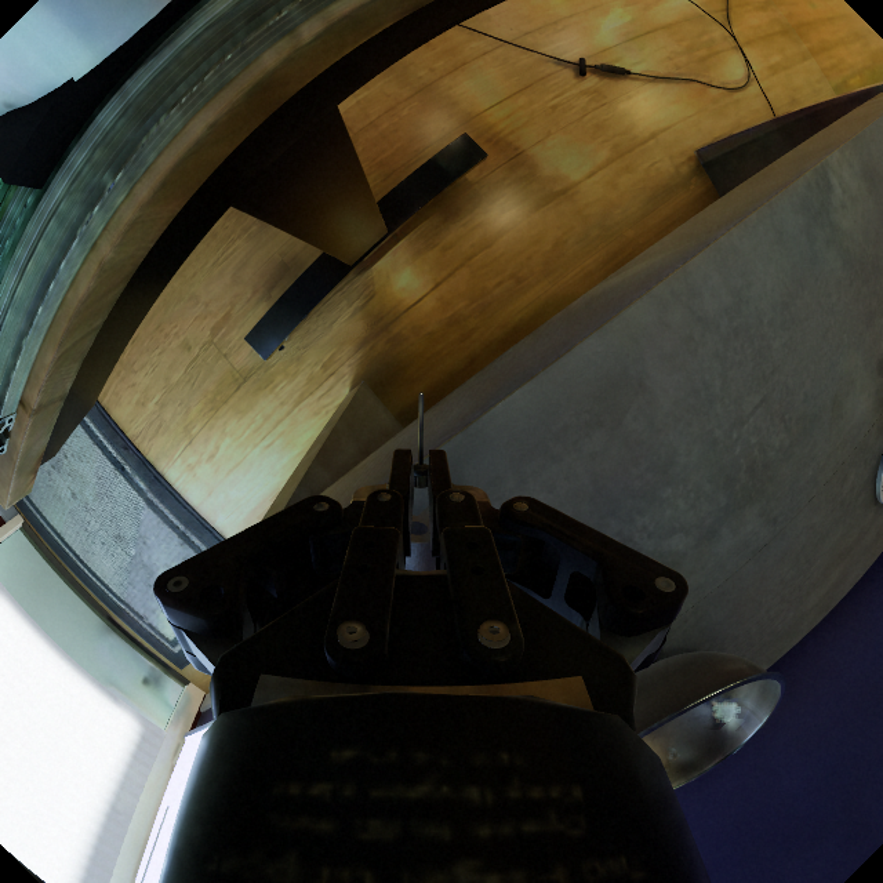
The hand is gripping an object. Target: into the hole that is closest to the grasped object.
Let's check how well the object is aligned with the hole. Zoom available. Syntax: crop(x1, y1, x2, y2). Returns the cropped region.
crop(320, 400, 520, 600)
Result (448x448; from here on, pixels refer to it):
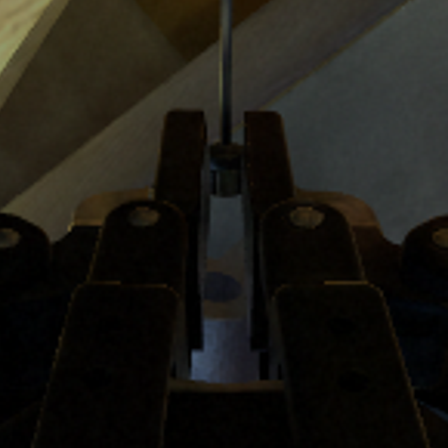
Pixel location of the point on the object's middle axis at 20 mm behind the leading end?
[225, 86]
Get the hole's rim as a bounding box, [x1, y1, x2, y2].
[186, 271, 242, 301]
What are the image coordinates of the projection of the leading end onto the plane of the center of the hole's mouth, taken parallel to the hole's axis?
[211, 294]
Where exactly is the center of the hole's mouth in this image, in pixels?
[214, 286]
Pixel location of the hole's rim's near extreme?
[212, 301]
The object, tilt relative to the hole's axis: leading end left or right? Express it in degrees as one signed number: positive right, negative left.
7
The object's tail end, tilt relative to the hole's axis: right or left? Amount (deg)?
7 degrees left
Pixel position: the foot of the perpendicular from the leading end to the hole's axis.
[228, 183]
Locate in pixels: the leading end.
[225, 189]
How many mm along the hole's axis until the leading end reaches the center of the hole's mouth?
22.5 mm
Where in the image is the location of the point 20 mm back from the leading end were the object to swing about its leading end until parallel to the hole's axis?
[239, 86]
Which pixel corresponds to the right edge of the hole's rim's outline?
[242, 290]
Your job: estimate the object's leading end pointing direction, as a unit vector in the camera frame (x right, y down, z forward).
[-0.03, 0.94, 0.35]
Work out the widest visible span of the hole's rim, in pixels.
57
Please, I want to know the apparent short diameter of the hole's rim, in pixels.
29
